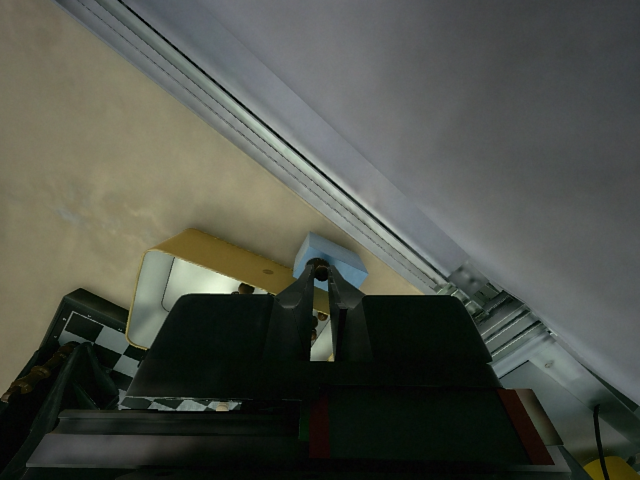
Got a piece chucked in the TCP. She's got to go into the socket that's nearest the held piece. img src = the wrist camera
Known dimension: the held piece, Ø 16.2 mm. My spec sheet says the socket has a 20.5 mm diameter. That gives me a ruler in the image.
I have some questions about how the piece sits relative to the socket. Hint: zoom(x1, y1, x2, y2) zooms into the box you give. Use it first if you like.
zoom(270, 220, 370, 320)
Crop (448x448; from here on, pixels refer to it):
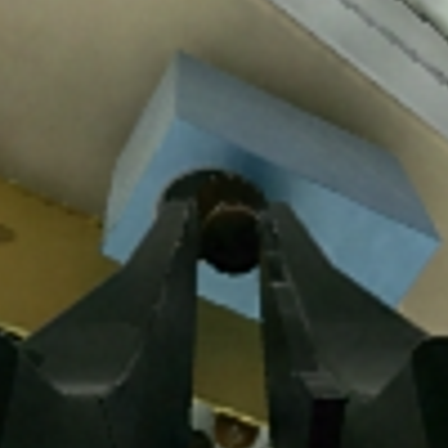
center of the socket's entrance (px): [207, 216]
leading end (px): [228, 213]
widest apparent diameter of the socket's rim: 102 px
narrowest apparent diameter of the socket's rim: 90 px
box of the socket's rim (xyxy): [156, 169, 258, 260]
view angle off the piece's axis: 11°
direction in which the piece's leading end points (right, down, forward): [-0.04, -0.05, 1.00]
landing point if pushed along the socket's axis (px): [227, 205]

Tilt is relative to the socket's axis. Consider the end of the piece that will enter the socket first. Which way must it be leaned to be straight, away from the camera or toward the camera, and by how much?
Toward the camera, 18°

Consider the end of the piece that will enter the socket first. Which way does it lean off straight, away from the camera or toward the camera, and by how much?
Away from the camera, 18°

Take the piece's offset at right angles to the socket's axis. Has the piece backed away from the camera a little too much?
No

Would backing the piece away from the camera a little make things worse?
No
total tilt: 18°
